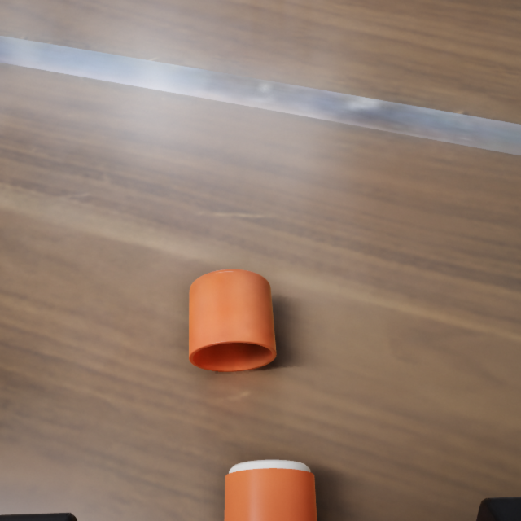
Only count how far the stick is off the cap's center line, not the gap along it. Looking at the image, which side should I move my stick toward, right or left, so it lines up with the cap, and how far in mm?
Left, 9.1 mm

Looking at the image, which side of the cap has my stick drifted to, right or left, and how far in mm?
Right, 9.1 mm

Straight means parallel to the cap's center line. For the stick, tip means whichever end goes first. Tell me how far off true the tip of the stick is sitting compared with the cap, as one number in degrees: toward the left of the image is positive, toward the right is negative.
-3.0°

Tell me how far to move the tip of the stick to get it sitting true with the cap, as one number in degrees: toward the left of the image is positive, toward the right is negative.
3.0°

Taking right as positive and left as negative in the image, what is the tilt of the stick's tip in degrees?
3.0°
